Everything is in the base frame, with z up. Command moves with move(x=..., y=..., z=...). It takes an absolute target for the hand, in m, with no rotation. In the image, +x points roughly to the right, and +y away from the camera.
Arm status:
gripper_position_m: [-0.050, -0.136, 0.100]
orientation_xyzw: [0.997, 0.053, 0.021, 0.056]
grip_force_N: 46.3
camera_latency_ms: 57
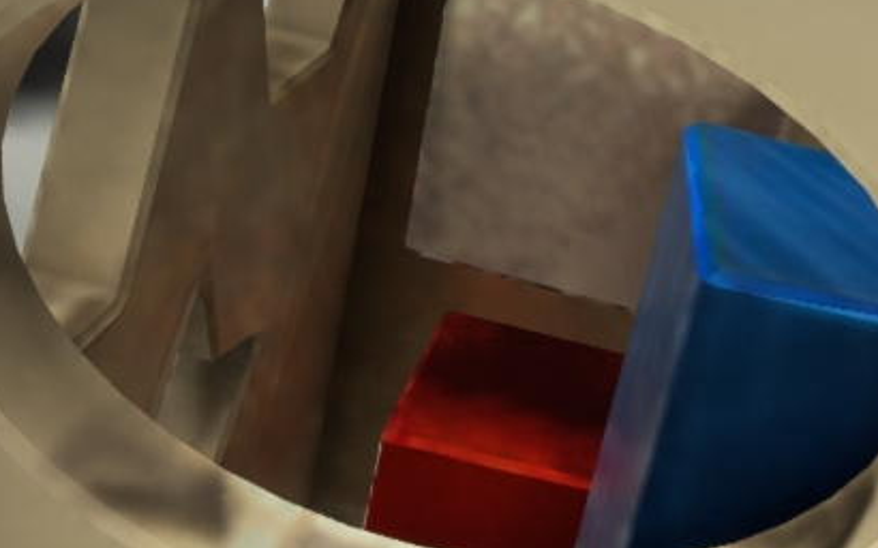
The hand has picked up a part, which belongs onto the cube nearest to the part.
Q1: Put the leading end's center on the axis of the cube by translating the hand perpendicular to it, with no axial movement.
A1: move(x=-0.050, y=-0.136, z=0.100)
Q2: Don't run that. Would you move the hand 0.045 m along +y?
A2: move(x=-0.050, y=-0.091, z=0.100)
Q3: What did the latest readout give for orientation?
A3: [0.997, 0.053, 0.021, 0.056]
